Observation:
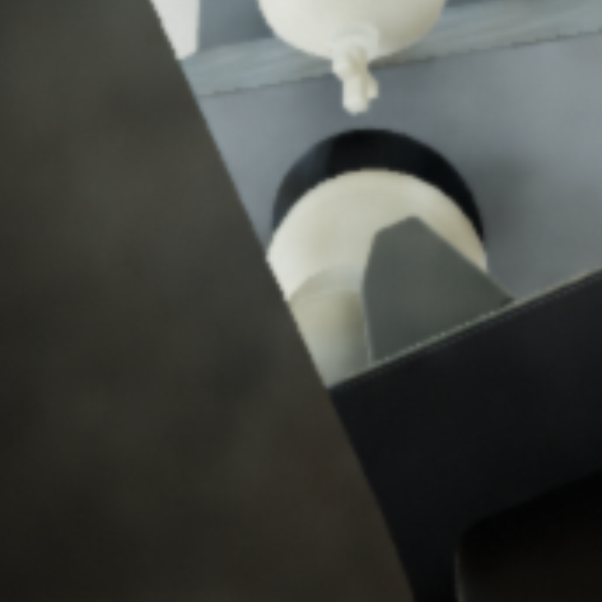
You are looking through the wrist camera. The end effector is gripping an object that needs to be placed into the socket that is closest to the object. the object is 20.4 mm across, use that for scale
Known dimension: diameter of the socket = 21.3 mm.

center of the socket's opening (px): (375,236)
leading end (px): (378,276)
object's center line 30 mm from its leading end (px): (336,376)
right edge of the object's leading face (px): (488,281)
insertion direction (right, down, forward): [0.26, -0.13, 0.95]
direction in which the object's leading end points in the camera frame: [0.12, -0.09, 0.99]

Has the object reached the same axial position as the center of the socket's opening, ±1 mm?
no
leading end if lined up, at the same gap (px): (355,259)
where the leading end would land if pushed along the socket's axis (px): (398,252)

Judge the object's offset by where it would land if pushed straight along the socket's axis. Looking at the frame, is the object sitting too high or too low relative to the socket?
Too low

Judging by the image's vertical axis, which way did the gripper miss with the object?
Down

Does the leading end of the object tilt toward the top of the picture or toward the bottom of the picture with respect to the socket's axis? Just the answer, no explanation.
down

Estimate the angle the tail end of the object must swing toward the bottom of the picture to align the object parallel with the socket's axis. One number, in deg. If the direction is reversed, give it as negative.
+2.8
